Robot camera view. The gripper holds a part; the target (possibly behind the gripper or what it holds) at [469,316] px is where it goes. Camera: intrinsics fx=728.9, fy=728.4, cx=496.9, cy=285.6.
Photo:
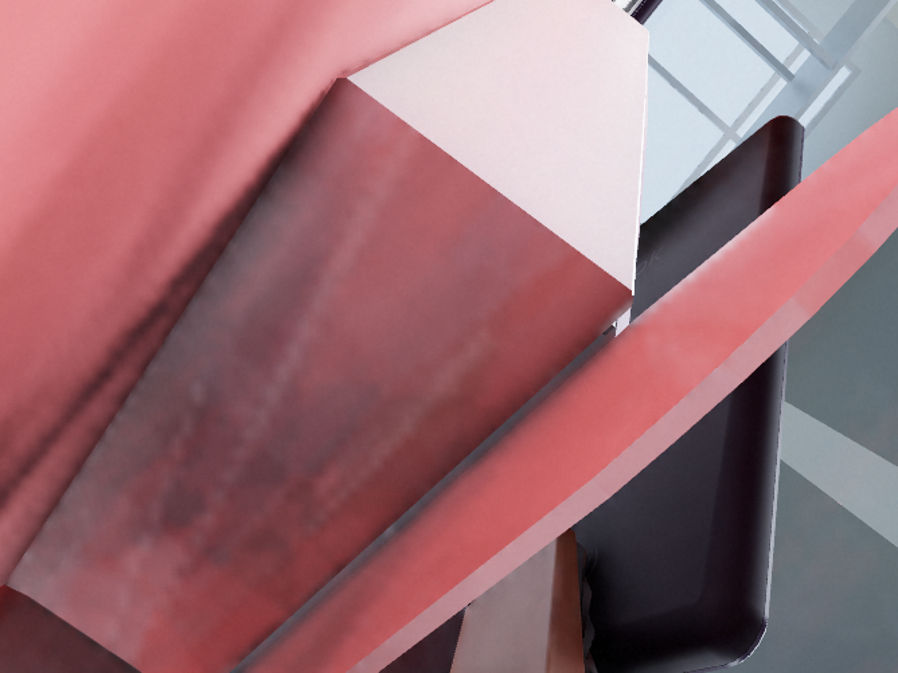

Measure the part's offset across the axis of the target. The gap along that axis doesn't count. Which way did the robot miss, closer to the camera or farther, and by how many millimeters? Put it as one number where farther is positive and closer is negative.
+14 mm
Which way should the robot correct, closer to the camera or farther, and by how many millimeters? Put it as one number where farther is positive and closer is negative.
-14 mm
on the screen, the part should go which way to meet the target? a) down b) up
a
